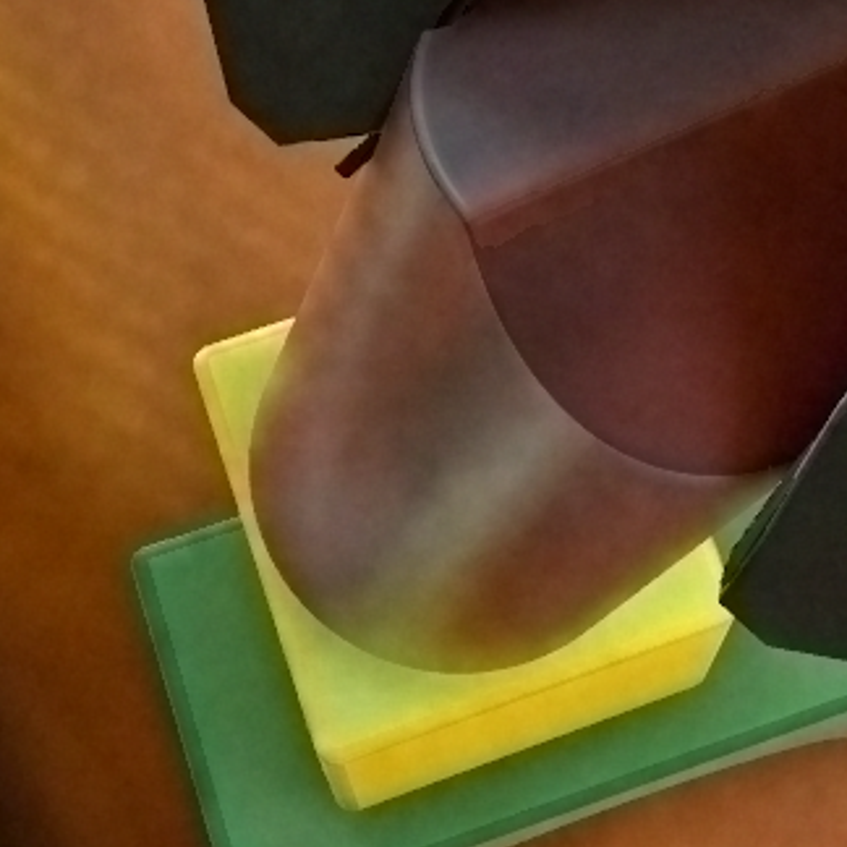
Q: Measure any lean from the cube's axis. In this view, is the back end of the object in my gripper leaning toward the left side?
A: No
